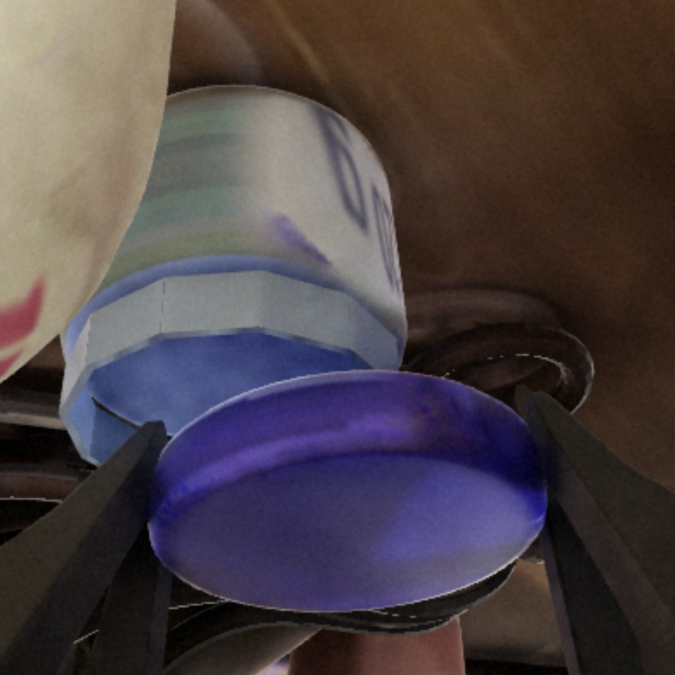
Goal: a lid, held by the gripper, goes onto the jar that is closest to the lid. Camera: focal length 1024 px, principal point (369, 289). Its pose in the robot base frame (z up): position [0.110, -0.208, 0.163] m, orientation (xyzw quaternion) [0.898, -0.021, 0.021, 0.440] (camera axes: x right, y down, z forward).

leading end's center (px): (349, 465)
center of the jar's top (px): (235, 425)
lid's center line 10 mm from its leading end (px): (353, 524)
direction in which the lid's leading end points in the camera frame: [-0.06, -0.78, 0.62]
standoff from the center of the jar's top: 6 mm
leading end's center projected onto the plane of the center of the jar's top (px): (348, 431)
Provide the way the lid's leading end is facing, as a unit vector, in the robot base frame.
[-0.01, -0.01, -1.00]
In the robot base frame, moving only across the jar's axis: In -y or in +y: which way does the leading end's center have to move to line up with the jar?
+y
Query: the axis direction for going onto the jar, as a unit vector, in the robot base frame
[0.00, 0.00, -1.00]
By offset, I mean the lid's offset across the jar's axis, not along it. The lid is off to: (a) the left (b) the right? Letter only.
b
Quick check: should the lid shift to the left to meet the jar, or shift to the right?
It should shift to the left.
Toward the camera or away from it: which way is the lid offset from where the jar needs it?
Away
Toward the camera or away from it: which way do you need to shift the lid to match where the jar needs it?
Toward
